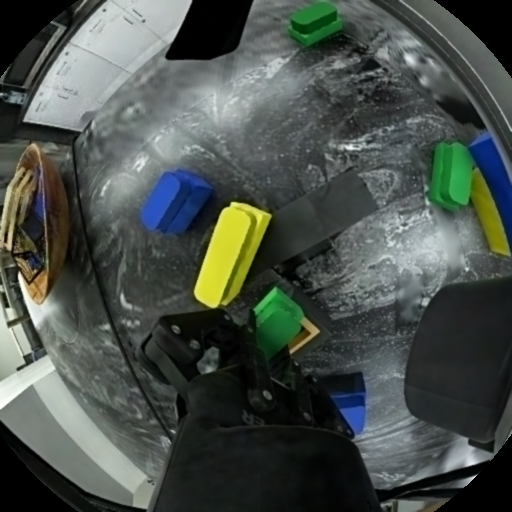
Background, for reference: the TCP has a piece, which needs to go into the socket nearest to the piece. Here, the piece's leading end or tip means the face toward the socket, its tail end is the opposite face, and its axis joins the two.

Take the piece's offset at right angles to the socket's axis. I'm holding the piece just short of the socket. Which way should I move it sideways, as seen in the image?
Right.
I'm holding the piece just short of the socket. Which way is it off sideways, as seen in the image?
Left.
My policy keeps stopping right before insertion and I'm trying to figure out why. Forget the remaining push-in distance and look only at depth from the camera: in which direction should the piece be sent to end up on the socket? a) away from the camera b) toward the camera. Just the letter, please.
a
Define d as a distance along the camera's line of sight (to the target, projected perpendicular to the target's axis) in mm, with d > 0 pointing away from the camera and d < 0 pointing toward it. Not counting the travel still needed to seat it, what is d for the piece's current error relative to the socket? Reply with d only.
-22.1
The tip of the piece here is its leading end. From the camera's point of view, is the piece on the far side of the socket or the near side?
The near side
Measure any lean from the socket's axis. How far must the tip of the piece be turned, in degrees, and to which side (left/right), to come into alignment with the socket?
14 degrees, right
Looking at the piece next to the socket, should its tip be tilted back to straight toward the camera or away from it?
Its tip should be tilted back toward the camera.
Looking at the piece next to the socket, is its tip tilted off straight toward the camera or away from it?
Its tip is tilted off away from the camera.
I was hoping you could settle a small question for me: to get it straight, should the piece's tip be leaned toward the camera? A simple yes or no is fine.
Yes
